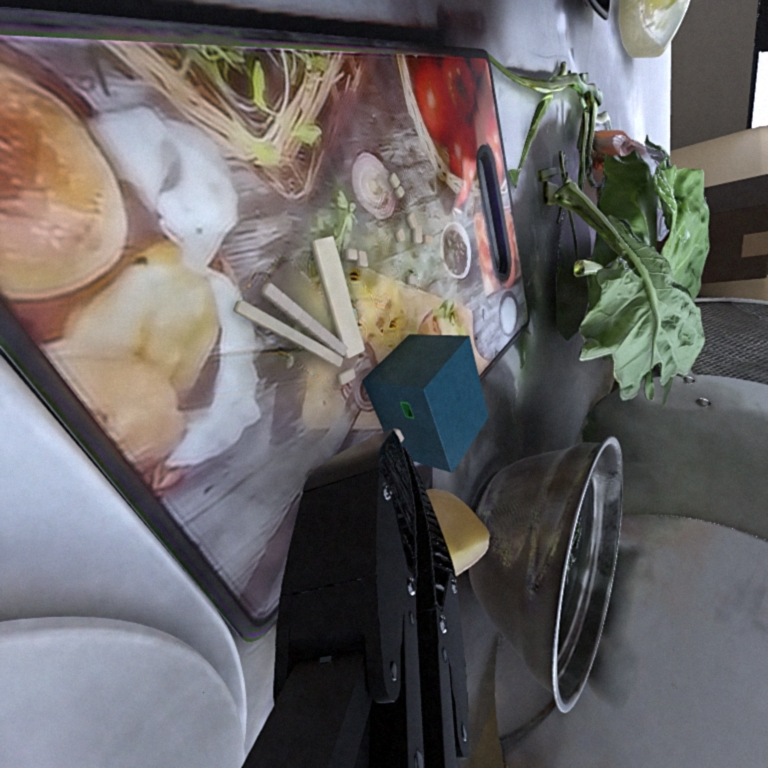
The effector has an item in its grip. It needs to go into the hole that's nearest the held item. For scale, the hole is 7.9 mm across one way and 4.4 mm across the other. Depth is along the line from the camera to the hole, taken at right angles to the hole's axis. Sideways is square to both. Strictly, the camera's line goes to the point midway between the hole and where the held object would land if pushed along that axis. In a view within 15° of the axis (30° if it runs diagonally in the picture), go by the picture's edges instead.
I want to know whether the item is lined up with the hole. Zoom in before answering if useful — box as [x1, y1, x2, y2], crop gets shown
[360, 360, 460, 460]
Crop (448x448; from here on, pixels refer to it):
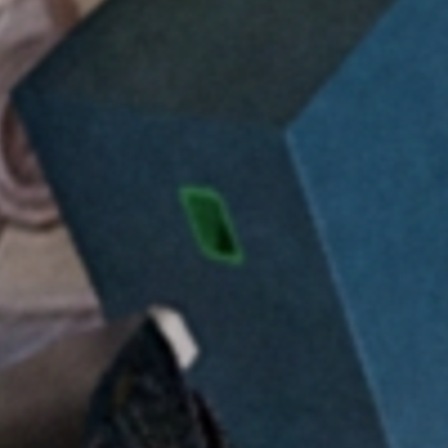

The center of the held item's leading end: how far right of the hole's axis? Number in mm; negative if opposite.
3.9

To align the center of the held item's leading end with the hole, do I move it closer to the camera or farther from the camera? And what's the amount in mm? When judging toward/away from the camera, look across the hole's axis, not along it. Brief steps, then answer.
Leading end at [176, 326], hole at [211, 224]
Gap along the axis ≈ 10.9 mm
Pushed straight in, it lands at [233, 257]
Its miss has a component of 10.7 px farther from the camera
Scale that way ≈ 5.4 px/mm
Offset = 10.7 / 5.4 = 2.0 mm
=> 2.0 mm closer

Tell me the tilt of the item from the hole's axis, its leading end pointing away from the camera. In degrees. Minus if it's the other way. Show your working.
Leading end at [176, 326]
10 mm back along its center line: [116, 398]
If it were straight, that would be at [120, 394]
The difference has a component of 7.0 px farther from the camera
At about 4.83 px/mm, that's 7.0 / 4.83 = 1.4 mm
Its tail end leans asin(1.4 / 10) = 8° that way, so its leading end points closer to the camera
=> -8

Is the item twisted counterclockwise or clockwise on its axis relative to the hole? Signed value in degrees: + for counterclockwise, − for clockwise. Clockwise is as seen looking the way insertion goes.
0
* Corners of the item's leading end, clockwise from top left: [151, 300], [177, 309], [200, 352], [174, 342]
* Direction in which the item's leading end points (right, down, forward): [0.61, -0.65, 0.45]
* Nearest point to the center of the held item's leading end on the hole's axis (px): [153, 293]
